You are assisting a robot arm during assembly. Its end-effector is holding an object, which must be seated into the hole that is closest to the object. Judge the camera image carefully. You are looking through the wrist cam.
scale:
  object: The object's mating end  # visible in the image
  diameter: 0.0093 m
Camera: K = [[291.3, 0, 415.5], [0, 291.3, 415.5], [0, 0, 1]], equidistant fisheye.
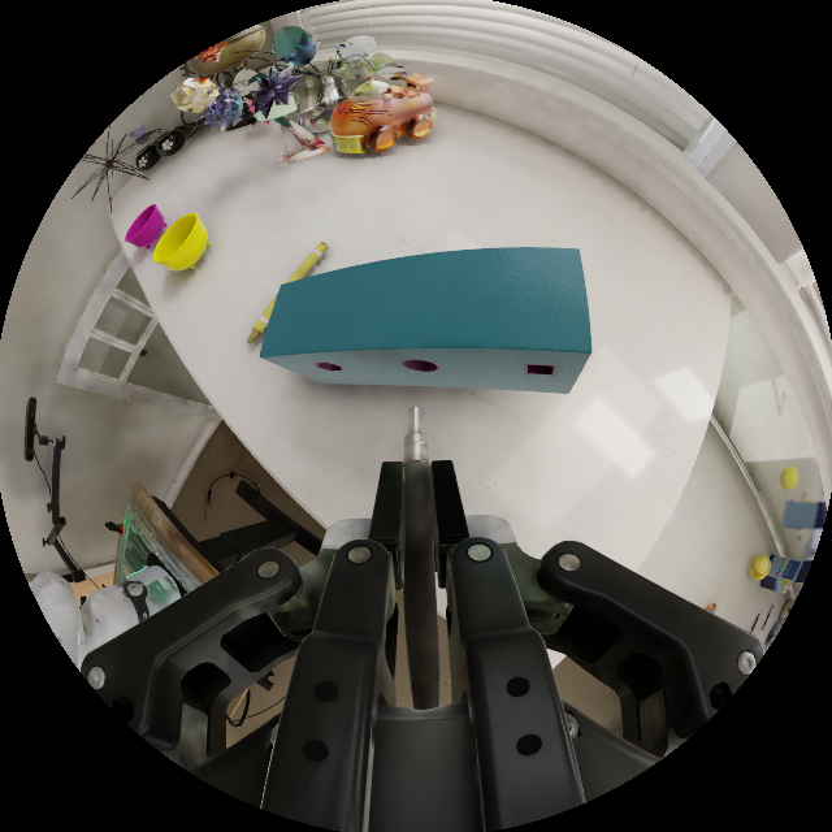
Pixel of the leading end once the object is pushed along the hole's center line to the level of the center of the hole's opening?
(420, 366)
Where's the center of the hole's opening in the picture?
(420, 366)
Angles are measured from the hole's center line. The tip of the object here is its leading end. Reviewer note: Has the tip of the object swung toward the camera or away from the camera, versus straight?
The tip has swung 18° away from the camera.
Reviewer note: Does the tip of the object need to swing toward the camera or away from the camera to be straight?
The tip needs to swing 18° toward the camera.
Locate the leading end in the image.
(415, 409)
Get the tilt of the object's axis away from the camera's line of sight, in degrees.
63 degrees
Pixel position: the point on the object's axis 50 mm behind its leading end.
(419, 543)
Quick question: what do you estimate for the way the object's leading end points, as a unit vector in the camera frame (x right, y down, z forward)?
[-0.03, -0.90, 0.43]
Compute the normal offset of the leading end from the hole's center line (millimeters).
0.1 mm
